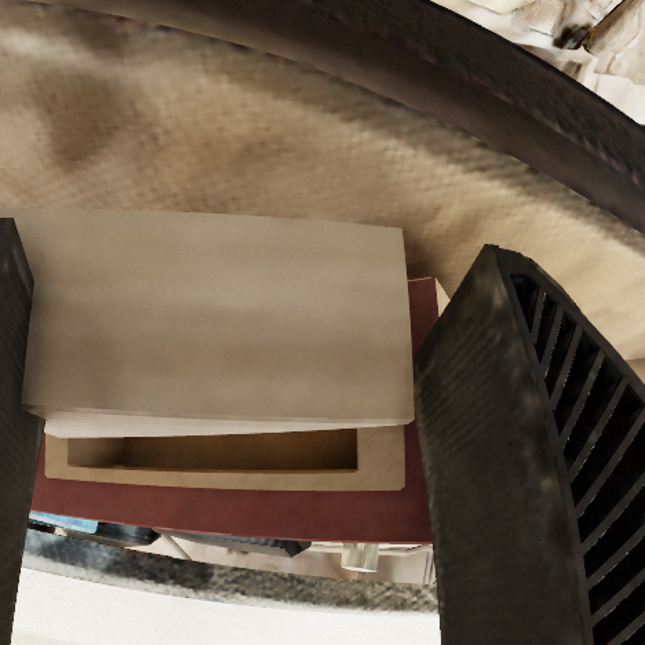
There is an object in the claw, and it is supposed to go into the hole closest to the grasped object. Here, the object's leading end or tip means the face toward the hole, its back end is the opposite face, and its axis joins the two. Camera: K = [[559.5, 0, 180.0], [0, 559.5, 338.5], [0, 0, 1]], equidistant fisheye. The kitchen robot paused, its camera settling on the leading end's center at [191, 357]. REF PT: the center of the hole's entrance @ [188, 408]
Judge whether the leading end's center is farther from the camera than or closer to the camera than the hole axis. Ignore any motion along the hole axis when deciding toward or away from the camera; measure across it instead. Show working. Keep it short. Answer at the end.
Leading end at [191, 357], hole at [188, 408]
Gap along the axis ≈ 27.9 mm
Pushed straight in, it lands at [271, 378]
Its miss has a component of 76.8 px closer to the camera
Scale that way ≈ 4.2 px/mm
Offset = 76.8 / 4.2 = 18.3 mm
Answer: closer
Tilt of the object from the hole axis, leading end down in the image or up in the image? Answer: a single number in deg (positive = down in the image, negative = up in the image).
1
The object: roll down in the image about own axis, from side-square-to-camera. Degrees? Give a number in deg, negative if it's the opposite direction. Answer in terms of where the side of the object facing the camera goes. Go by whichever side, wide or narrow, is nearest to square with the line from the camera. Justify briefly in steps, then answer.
Across its leading end, its midline runs from [187, 435] to [194, 284]
Square to the camera, that would run from [171, 432] to [211, 282]
So it's rolled about 17° up in the image
Answer: -17
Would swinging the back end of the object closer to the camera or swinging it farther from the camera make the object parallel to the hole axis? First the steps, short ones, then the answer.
Leading end at [191, 357]
20 mm back along its center line: [85, 329]
If it were straight, that would be at [101, 335]
The difference has a component of 17.9 px farther from the camera
At about 5.42 px/mm, that's 17.9 / 5.42 = 3.3 mm
Its back end leans asin(3.3 / 20) = 9° that way, so its leading end points closer to the camera
Answer: closer
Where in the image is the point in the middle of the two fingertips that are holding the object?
[198, 277]
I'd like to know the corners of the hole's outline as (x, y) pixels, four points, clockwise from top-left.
[70, 360], [352, 324], [357, 473], [67, 466]
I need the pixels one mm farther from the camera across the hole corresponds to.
3.9
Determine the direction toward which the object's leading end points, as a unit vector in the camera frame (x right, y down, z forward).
[0.70, 0.21, 0.69]
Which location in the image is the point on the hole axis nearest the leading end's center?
[97, 396]
